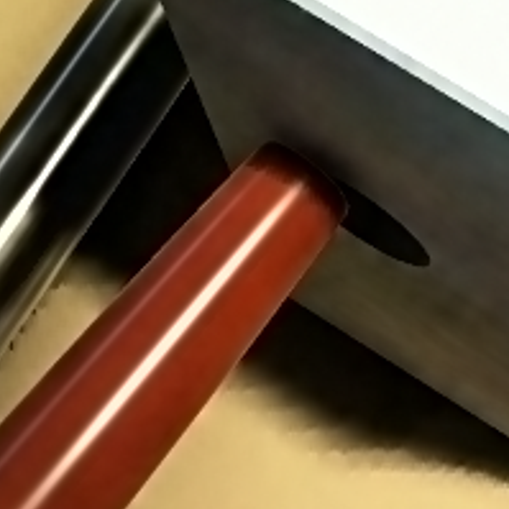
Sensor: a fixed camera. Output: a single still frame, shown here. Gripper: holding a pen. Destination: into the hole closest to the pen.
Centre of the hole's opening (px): (357, 215)
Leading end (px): (310, 171)
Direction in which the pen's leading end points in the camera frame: [0.60, -0.76, 0.27]
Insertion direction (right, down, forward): [0.54, -0.79, 0.30]
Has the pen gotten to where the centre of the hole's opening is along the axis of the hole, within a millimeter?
Yes
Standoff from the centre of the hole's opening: 0.8 mm
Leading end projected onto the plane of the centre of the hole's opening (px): (316, 163)
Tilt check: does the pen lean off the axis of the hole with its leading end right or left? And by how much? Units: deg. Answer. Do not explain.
Right, 4 degrees
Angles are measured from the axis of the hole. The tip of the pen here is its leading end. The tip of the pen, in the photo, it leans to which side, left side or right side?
right
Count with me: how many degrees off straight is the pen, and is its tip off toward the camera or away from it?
2 degrees, toward the camera.
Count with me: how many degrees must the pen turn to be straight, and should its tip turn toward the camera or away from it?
2 degrees, away from the camera.
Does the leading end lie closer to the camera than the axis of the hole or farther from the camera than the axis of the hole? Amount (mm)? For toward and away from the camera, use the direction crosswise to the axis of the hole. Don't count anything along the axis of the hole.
Closer, 6.1 mm
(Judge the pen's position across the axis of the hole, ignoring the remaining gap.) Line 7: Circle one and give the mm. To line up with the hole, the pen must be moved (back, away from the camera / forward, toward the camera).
Back, away from the camera, 6.1 mm
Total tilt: 4 degrees
